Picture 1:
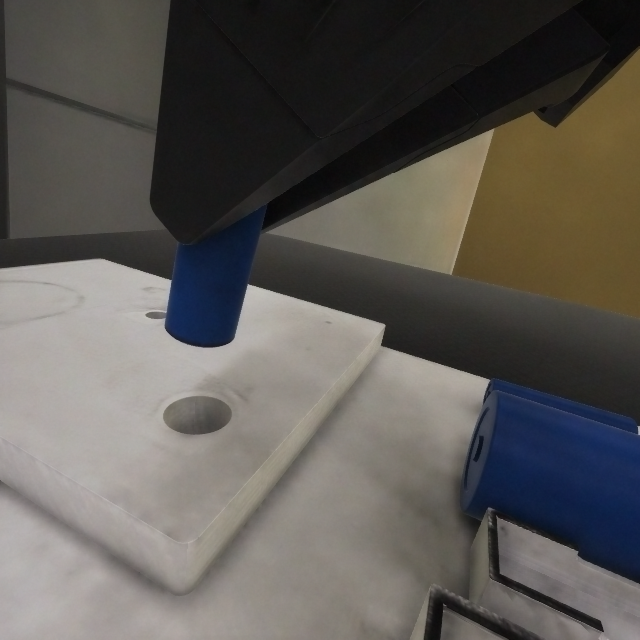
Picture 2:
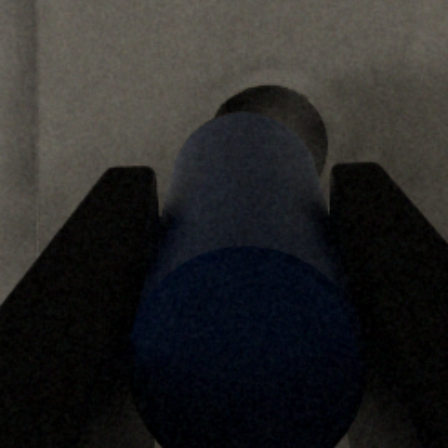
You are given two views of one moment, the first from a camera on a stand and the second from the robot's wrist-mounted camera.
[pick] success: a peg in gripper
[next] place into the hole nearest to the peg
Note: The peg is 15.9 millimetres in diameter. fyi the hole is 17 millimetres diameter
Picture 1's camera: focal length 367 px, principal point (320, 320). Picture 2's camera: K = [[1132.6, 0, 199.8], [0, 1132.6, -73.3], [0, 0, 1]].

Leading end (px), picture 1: (200, 330)
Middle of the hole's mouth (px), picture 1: (198, 413)
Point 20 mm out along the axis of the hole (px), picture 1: (203, 345)
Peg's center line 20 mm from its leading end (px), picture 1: (217, 250)
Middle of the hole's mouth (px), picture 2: (269, 151)
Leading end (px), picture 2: (244, 183)
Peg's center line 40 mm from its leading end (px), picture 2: (246, 317)
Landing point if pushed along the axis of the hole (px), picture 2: (244, 164)
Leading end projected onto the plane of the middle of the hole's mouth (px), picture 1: (194, 421)
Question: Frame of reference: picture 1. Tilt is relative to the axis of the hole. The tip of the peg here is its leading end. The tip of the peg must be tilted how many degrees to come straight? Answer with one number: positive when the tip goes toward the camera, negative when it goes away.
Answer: +5°
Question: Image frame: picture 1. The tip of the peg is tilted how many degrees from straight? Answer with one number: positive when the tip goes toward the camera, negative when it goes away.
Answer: -5°
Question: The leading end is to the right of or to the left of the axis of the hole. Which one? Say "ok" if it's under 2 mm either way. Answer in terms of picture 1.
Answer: ok
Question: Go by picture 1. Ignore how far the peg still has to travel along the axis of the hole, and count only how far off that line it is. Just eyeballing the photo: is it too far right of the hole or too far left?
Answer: It's too far left.
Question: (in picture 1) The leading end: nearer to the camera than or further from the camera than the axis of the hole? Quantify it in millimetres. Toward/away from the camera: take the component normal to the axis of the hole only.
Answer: Nearer, 3.5 mm
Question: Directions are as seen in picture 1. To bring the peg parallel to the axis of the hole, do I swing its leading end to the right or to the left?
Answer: Right
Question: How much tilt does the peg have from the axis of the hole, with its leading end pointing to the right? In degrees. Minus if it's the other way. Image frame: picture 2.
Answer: 0
